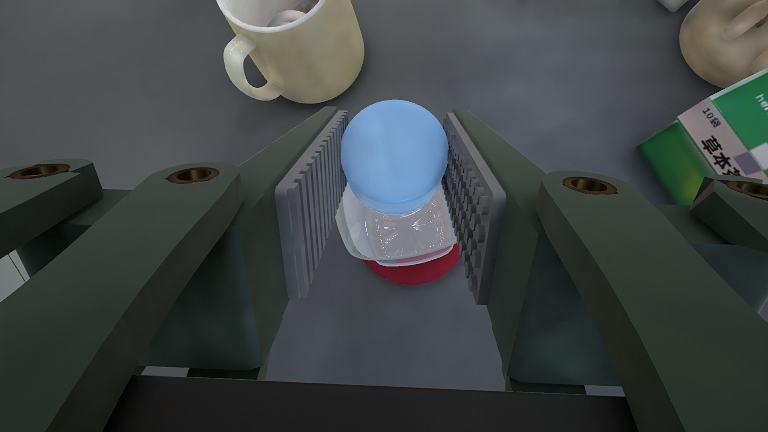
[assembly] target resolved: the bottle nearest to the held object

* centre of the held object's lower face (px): [394, 168]
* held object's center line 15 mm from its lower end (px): [394, 153]
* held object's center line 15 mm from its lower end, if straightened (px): [390, 153]
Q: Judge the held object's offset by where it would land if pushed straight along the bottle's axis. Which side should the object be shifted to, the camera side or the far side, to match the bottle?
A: The far side, 2 mm.
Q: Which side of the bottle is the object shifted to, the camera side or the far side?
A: The camera side, 2 mm.
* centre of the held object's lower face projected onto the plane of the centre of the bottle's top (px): [397, 179]
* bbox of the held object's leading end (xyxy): [346, 123, 442, 215]
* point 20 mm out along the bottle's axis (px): [391, 157]
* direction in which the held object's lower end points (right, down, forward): [0.03, 0.16, 0.99]
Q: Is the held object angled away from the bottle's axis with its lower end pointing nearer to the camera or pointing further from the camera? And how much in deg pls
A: further, 1°
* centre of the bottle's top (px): [395, 174]
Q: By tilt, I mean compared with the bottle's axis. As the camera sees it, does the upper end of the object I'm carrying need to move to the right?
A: No
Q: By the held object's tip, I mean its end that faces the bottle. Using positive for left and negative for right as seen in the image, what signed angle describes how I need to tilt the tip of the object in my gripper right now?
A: -4°
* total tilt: 4°
